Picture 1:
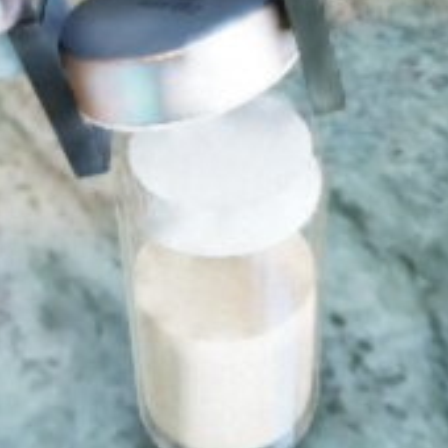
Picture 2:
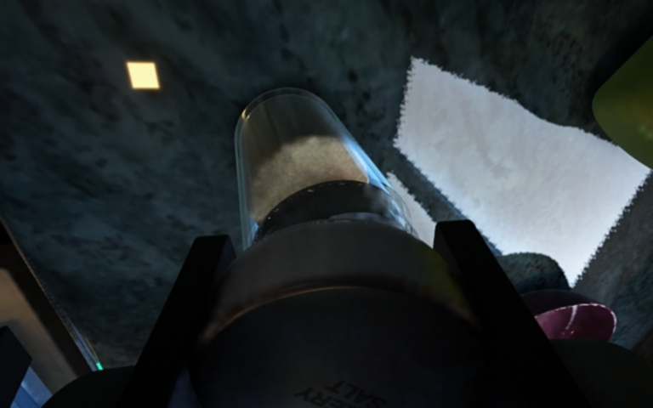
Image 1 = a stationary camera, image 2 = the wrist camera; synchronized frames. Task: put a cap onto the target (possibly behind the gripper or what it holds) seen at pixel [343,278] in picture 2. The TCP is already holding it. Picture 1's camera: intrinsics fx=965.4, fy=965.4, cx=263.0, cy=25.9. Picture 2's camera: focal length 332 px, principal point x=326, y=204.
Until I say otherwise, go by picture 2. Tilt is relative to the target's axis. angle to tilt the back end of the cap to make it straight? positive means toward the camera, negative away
-11°
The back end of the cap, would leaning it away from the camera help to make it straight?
Yes
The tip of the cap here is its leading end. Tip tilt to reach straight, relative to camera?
11° toward the camera.
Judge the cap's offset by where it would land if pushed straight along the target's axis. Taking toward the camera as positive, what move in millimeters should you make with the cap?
-6.6 mm
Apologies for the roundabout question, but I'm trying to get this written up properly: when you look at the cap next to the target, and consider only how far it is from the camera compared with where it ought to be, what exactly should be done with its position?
Move it farther from the camera
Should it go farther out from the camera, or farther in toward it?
Farther out from the camera, 6.6 mm.
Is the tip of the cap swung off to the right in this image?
Yes.
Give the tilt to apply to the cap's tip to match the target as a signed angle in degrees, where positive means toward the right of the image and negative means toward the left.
-11°
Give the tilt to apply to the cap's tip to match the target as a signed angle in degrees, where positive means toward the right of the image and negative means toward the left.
-11°
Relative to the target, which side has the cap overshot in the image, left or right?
Left
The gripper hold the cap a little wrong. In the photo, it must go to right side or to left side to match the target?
Right side
